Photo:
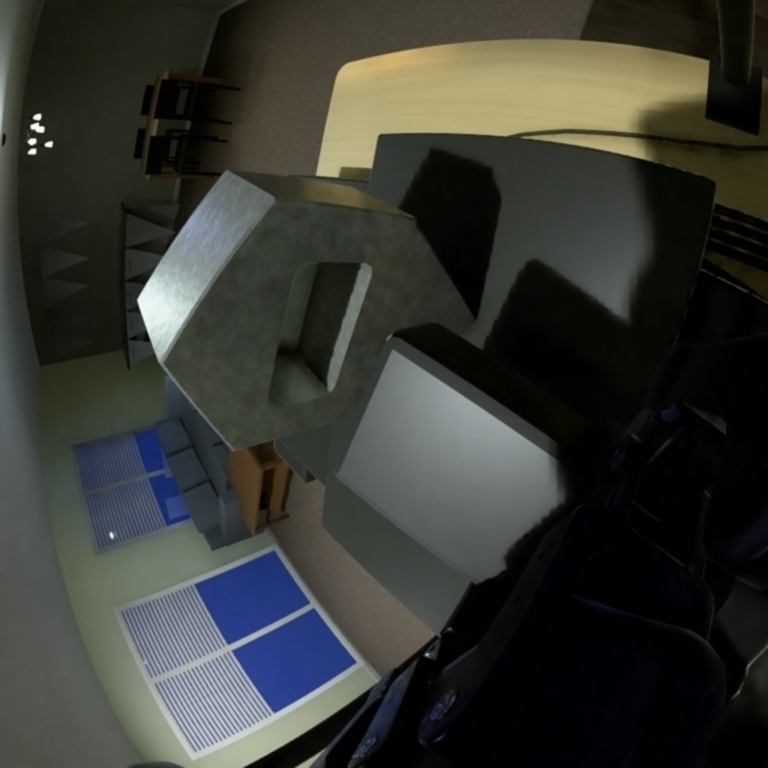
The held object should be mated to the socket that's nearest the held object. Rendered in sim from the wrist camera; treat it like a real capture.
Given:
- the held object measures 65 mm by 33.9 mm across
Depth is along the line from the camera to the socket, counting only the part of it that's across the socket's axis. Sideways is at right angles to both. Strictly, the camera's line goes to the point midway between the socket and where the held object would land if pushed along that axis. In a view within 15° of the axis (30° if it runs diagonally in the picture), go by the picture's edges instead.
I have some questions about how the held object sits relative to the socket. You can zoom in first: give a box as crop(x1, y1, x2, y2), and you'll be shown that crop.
crop(180, 210, 650, 680)
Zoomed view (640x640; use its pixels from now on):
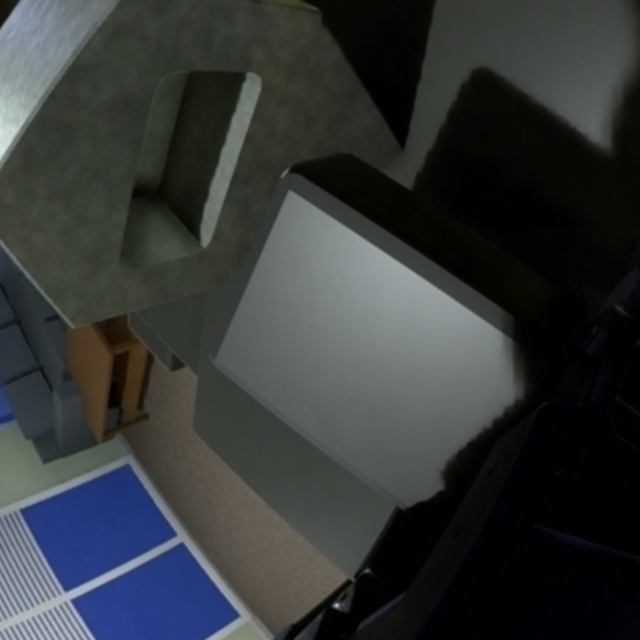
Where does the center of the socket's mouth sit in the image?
(186, 176)
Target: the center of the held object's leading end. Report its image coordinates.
(268, 253)
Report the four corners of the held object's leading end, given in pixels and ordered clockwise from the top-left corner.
(280, 162), (339, 148), (261, 315), (201, 354)
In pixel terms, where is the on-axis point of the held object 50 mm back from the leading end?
(421, 362)
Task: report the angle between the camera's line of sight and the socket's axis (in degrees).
48.4°
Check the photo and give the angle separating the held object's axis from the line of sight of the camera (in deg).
71.0°
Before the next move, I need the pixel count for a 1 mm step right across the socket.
3.4
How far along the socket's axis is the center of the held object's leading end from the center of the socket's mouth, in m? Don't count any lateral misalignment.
0.0322 m
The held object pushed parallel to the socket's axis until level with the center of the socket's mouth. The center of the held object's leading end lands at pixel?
(204, 188)
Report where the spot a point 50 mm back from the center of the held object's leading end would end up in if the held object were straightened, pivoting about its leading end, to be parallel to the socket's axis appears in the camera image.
(399, 384)
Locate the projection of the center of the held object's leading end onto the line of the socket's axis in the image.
(252, 244)
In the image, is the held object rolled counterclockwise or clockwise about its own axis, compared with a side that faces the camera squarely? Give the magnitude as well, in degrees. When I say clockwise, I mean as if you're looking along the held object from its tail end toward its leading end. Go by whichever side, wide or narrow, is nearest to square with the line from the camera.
counterclockwise, 32.6°
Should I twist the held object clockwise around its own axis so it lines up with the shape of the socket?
no
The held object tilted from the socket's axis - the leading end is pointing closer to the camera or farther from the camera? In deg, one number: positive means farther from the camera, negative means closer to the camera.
-9.9
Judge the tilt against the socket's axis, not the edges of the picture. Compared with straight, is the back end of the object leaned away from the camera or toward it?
Away from the camera
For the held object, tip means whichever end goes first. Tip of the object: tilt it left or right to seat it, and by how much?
Right by 9.1°
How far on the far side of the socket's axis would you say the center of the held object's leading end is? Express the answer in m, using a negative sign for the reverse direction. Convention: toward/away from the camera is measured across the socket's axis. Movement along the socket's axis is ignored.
0.0096
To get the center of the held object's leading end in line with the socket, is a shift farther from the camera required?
no
